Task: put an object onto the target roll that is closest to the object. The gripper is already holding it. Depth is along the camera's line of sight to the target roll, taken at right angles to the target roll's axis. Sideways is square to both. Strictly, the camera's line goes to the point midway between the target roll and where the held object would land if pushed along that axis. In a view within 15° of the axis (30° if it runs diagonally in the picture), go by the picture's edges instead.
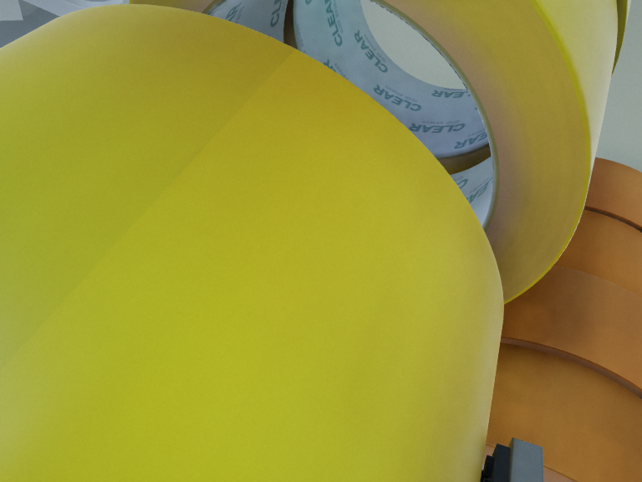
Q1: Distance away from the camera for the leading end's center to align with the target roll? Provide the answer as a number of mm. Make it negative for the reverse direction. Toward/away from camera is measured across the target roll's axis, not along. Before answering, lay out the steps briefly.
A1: Leading end at (232, 271), target roll at (320, 163)
Gap along the axis ≈ 30.8 mm
Pushed straight on, it lands at (295, 195)
Its miss has a component of 40.6 px farther from the camera
Scale that way ≈ 2.57 px/mm
Offset = 40.6 / 2.57 = 15.8 mm
Answer: -15.8

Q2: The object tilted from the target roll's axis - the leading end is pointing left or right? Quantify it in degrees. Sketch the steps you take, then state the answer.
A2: Leading end at (232, 271)
30 mm back along its center line: (160, 381)
If it were straight, that would be at (147, 375)
The difference has a component of 13.4 px right
At about 5.05 px/mm, that's 13.4 / 5.05 = 2.7 mm
Its back end leans asin(2.7 / 30) = 5° that way, so its leading end points left
Answer: 5° left

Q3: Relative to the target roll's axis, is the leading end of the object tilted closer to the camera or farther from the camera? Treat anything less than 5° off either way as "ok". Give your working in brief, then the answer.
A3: Leading end at (232, 271)
30 mm back along its center line: (160, 381)
If it were straight, that would be at (147, 375)
The difference has a component of 2.2 px closer to the camera
At about 1.36 px/mm, that's 2.2 / 1.36 = 1.6 mm
Its back end leans asin(1.6 / 30) = 3° that way, so its leading end points farther from the camera
Answer: ok
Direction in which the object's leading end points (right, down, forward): [0.36, -0.68, 0.64]
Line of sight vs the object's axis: 59°
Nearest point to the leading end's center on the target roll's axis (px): (254, 243)
